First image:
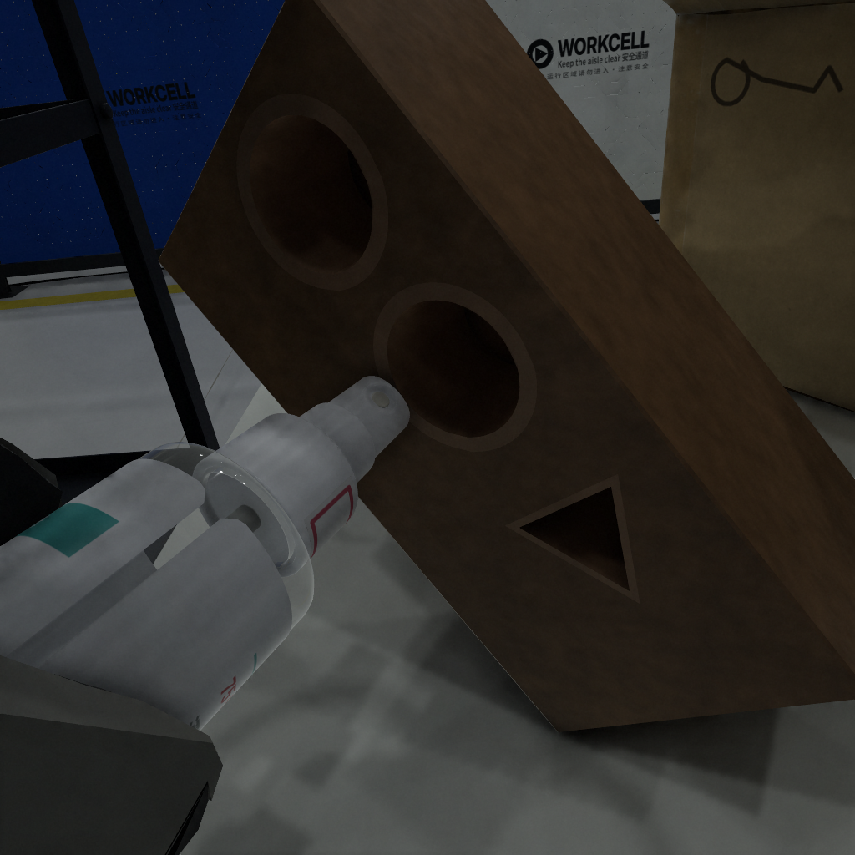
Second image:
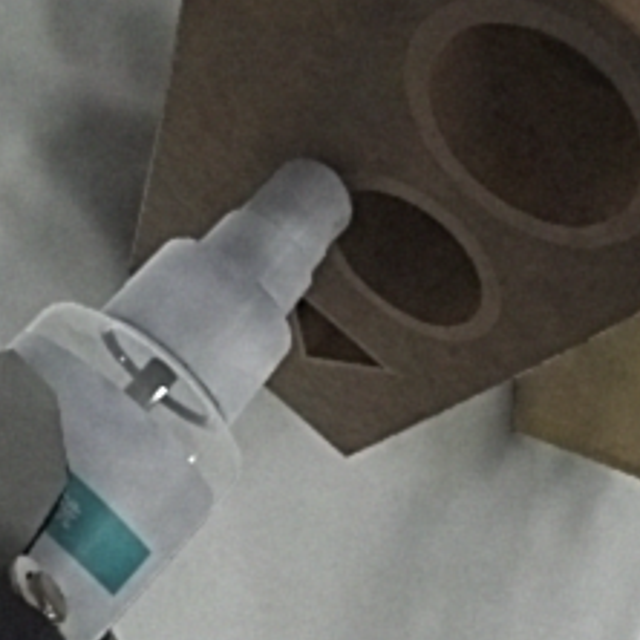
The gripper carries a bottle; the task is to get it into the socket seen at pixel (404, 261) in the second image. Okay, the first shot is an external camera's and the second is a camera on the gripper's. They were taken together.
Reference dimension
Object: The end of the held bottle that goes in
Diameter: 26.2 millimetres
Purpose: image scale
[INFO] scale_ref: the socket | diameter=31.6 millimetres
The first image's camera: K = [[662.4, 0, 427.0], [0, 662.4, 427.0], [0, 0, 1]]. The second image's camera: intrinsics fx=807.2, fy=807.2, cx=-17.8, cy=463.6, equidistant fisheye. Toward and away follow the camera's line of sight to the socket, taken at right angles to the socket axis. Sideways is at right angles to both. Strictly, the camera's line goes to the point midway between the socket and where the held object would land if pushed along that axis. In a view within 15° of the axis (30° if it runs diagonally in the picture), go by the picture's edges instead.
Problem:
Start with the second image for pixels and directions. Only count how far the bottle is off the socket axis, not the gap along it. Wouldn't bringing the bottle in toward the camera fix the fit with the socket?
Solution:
No
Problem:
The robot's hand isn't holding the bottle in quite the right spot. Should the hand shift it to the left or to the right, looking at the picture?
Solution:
It should shift it to the right.
